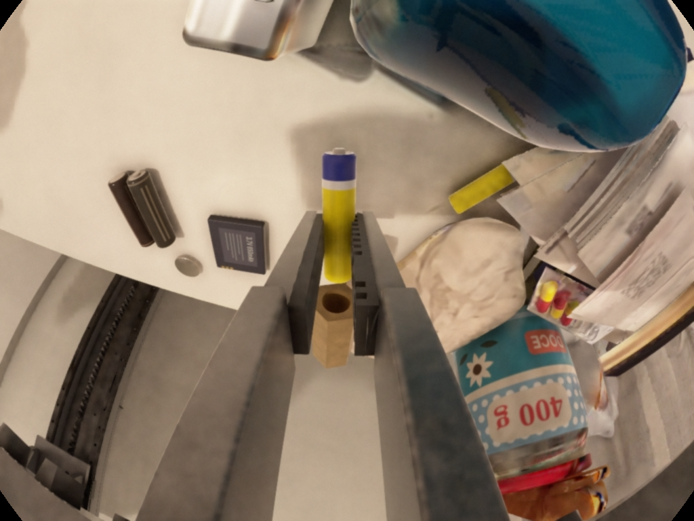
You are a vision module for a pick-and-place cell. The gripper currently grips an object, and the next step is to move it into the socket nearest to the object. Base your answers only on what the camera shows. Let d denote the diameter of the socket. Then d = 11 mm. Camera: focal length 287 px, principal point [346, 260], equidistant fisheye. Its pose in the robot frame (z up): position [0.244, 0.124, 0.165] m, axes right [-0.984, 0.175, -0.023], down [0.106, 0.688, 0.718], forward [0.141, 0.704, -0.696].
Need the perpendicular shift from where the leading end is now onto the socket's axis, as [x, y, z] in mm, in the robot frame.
[0.2, 0.0, 2.2]
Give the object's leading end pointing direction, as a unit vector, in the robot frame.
[0.18, 0.94, 0.29]
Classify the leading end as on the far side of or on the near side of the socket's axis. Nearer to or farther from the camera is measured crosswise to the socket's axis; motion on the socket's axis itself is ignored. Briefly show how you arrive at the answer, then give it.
Leading end at [338, 276], socket at [336, 301]
Gap along the axis ≈ 11.7 mm
Pushed straight in, it lands at [337, 296]
Its miss has a component of 4.6 px to the far side
Scale that way ≈ 2.1 px/mm
Offset = 4.6 / 2.1 = 2.2 mm
Answer: far side
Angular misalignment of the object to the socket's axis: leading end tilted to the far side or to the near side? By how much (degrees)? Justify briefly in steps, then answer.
If it were straight, the object would be seen about 41° from end-on
It's seen about 57° from end-on
Its tail end leans 57 - 41 = 16° to the far side, so its leading end points to the near side
Answer: near side, 16°
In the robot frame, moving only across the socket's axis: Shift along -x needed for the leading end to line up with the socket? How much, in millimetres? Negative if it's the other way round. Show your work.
Move right ≈ -0.1 mm, along [-0.97, 0.25, 0.02]
Move to the far side ≈ -2.2 mm, along [-0.02, 0.00, -1.00]
x: -0.1 × -0.97 + -2.2 × -0.02 = 0.1 mm
Answer: -0.1
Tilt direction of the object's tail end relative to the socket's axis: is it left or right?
left
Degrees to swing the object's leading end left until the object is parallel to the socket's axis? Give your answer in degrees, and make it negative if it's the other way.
4
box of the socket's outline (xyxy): [321, 289, 350, 313]
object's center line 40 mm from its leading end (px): [339, 162]
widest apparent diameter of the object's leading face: 29 px
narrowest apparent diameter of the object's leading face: 16 px
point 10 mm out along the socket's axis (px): [337, 284]
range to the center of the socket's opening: 10.9 cm
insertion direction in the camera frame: [-0.07, 0.69, 0.72]
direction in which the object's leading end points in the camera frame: [-0.01, 0.87, 0.49]
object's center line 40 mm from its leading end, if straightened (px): [347, 176]
